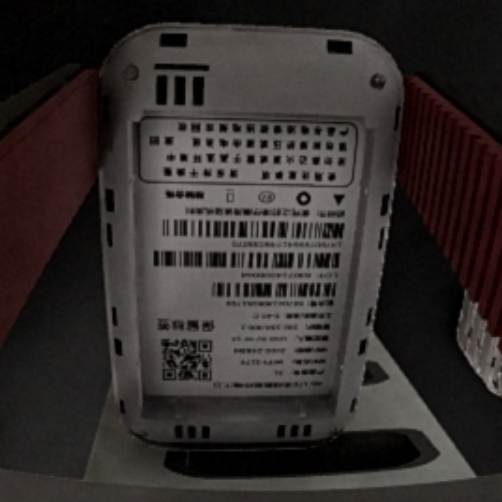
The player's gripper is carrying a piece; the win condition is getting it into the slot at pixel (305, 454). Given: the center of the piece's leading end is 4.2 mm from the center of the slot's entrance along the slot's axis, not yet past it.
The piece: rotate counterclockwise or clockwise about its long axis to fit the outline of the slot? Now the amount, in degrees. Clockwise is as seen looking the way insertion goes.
0°
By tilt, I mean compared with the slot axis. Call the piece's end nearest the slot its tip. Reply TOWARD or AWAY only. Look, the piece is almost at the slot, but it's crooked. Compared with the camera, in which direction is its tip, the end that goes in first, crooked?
AWAY
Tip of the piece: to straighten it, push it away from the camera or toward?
Toward
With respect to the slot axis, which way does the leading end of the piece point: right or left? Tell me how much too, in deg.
1° left
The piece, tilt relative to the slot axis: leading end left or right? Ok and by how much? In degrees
1° left
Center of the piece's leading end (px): (235, 440)
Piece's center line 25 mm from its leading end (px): (238, 371)
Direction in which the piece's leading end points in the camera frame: [-0.04, 0.95, 0.32]
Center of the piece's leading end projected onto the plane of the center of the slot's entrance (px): (234, 452)
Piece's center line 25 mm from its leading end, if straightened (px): (238, 362)
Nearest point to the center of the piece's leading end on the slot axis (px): (306, 442)
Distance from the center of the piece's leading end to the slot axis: 20 mm
